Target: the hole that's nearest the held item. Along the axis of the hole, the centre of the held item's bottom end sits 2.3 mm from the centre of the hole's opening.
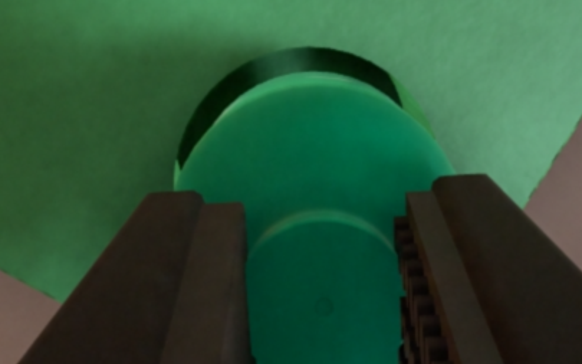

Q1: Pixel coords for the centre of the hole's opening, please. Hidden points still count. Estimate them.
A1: [308, 184]
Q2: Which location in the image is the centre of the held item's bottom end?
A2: [313, 194]
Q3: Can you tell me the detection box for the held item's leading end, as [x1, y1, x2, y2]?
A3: [192, 70, 434, 312]
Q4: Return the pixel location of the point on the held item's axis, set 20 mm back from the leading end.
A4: [318, 241]
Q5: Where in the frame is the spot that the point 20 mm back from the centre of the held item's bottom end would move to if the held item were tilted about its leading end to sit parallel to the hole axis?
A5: [333, 245]
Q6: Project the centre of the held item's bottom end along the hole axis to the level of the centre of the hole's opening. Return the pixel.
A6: [311, 189]
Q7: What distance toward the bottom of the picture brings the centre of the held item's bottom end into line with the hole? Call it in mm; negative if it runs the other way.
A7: 0
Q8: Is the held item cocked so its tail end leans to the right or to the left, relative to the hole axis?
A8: Left
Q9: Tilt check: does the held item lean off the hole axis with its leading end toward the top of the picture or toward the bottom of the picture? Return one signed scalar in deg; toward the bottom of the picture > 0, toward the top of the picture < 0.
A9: 1
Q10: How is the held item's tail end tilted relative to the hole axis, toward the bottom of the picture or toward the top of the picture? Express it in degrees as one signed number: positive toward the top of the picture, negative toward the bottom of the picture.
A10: 1
